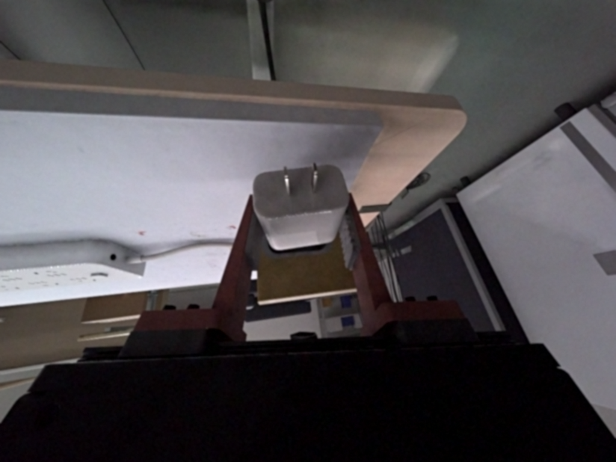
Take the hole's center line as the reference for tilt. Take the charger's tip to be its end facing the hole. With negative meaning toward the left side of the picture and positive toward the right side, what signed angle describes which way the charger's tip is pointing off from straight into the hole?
+9.2°

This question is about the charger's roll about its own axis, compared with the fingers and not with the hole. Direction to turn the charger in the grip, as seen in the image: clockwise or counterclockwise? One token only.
clockwise

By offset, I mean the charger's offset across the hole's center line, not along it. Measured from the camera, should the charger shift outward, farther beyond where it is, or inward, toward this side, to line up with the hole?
Outward
